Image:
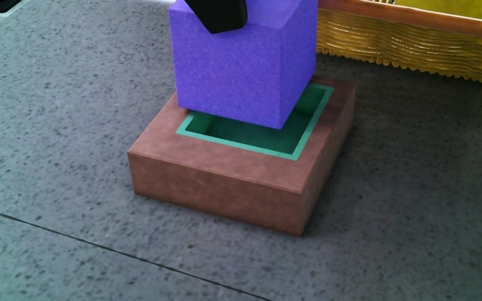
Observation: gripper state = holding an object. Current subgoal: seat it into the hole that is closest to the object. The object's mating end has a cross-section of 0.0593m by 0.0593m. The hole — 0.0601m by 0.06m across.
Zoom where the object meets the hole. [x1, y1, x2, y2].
[160, 0, 420, 260]
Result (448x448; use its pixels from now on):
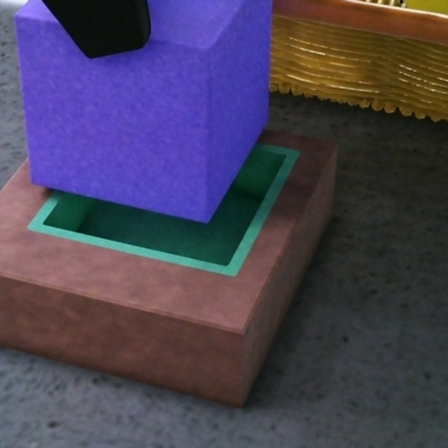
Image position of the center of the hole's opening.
[168, 188]
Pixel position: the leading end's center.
[152, 152]
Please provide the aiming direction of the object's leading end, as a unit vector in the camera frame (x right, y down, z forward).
[0.03, 0.77, 0.63]
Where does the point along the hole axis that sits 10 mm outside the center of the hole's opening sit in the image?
[167, 162]
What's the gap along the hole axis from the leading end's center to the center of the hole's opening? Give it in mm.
3.6 mm
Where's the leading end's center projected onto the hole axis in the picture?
[168, 179]
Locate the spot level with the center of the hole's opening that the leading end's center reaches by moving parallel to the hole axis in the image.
[153, 161]
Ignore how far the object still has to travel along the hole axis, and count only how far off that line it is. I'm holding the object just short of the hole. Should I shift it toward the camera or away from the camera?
I should shift it toward the camera.
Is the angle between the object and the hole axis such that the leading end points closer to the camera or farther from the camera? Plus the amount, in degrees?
0°
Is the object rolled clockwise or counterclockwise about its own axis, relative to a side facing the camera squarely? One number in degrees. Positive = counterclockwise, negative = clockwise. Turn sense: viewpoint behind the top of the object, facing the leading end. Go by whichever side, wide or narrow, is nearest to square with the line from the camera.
-23
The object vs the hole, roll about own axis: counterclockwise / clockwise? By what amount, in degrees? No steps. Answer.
0°
